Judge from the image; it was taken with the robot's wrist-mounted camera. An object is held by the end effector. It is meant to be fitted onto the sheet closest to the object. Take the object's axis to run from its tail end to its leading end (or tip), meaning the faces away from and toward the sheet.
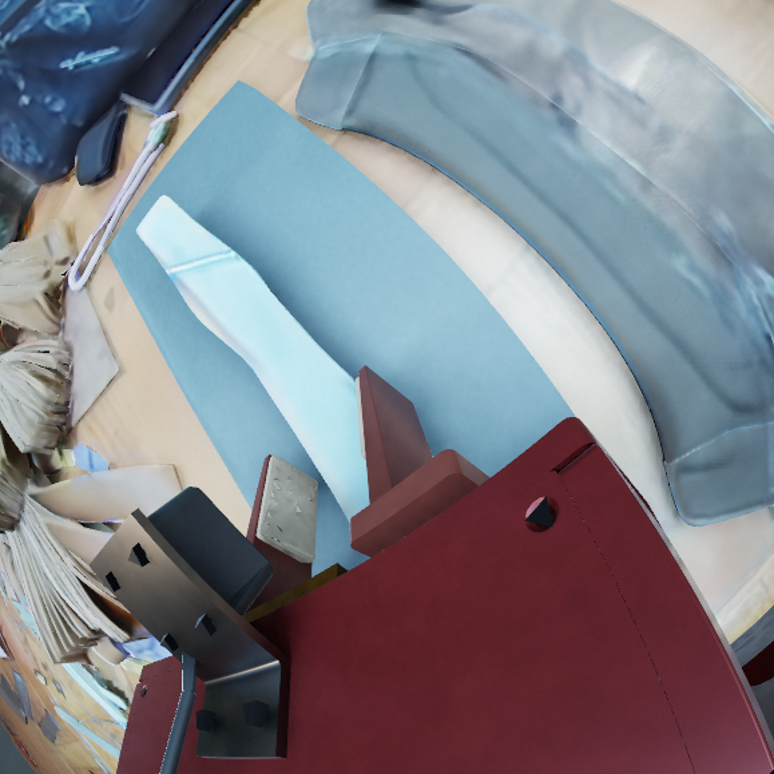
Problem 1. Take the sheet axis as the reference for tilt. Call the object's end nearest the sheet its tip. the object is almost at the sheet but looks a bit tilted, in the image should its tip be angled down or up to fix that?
its tip should be angled down.
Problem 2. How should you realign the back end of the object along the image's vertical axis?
Tilt it up
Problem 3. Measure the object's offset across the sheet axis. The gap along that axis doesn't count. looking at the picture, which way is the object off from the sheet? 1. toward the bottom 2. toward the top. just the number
2
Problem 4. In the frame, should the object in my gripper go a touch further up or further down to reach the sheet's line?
down
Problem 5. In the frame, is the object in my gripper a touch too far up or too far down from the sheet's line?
up
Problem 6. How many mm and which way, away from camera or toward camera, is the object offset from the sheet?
4.4 mm away from the camera.
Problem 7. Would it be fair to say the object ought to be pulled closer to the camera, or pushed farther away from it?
pulled
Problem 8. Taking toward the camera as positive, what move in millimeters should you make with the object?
4.4 mm
